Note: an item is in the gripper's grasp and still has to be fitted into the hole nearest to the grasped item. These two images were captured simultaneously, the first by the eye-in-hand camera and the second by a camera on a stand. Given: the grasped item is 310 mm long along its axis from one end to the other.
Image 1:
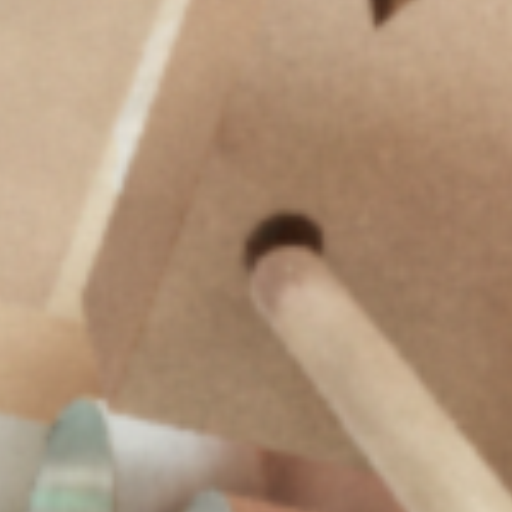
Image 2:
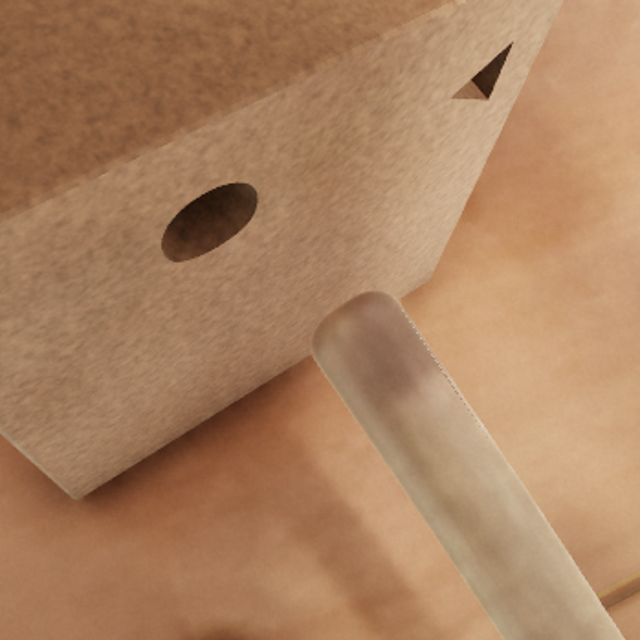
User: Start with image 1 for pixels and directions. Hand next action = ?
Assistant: Swing the item's tail end 8° to the left and 7° nearer to the camera, pivoting on its leading end. Move the item 0.19 cm to the right and 0.73 cm further from the camera. Then guide it straight in.
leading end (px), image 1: (280, 271)
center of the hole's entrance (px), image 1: (285, 252)
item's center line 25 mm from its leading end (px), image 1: (343, 354)
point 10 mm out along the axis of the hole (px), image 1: (297, 279)
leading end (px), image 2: (340, 307)
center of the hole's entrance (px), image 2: (211, 224)
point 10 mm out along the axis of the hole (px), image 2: (258, 286)
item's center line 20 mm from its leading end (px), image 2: (439, 453)
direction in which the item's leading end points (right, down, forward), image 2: [-0.56, -0.83, -0.05]
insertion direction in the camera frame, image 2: [-0.60, -0.79, 0.12]
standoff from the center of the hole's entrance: 1.97 cm
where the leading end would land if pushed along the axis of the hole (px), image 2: (239, 176)
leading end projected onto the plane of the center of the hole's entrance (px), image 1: (257, 218)
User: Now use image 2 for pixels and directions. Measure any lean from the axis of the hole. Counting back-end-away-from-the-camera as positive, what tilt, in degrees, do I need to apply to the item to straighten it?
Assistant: -10 degrees
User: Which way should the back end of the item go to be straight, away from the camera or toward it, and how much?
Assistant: Toward the camera, 10 degrees.
